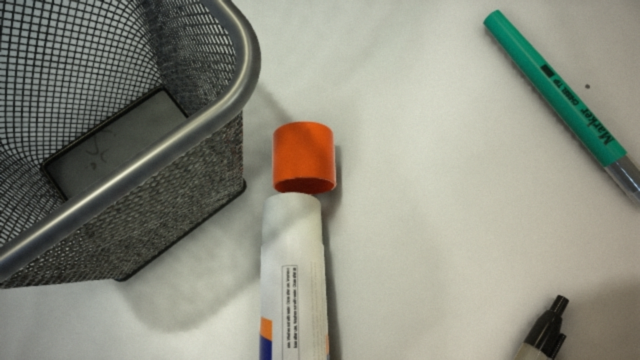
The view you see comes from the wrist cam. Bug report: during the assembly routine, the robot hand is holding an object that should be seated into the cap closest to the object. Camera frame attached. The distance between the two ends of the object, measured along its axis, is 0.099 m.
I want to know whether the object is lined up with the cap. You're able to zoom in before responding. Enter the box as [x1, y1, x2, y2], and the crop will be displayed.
[150, 60, 450, 360]
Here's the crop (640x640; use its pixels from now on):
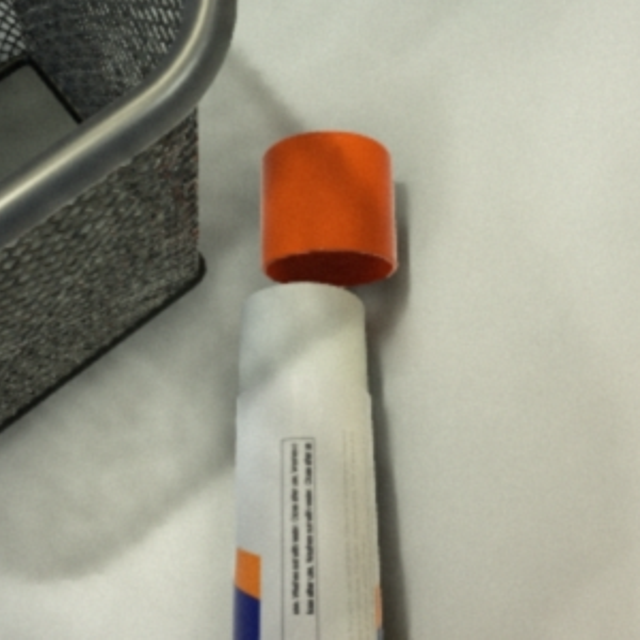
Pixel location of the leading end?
(302, 311)
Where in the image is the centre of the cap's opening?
(329, 270)
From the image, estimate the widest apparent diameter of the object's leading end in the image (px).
123 px
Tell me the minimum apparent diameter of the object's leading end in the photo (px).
55 px
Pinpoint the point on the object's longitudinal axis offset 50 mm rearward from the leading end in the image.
(306, 565)
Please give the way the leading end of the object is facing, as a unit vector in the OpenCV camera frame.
[-0.04, -0.87, 0.49]
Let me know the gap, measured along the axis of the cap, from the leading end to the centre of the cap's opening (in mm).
7.7 mm
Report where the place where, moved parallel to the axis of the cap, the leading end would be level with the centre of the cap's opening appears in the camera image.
(301, 274)
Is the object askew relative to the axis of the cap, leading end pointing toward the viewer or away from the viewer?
Away
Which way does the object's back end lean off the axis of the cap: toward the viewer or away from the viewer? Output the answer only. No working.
Toward
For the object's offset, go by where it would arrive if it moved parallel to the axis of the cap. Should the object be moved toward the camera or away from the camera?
toward the camera
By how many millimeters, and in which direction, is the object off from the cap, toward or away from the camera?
2.9 mm away from the camera
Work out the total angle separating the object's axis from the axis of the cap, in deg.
12 degrees
